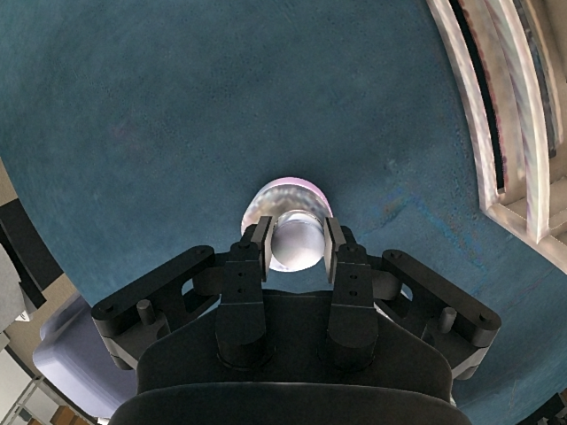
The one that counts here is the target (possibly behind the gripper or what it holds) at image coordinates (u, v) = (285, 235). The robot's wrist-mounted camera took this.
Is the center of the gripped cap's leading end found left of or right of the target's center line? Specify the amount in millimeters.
8.0 mm right
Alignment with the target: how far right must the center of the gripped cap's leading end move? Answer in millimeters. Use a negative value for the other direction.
-8.0
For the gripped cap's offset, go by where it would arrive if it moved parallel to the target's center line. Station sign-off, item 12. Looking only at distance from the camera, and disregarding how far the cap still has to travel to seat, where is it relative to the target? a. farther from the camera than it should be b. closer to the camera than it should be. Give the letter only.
b
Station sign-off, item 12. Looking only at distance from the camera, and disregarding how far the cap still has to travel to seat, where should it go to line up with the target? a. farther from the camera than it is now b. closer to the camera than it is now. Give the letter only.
a
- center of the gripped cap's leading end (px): (298, 232)
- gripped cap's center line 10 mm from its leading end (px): (298, 239)
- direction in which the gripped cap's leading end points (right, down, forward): [0.07, -0.35, 0.93]
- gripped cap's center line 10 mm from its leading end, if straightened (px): (298, 239)
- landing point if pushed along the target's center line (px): (298, 226)
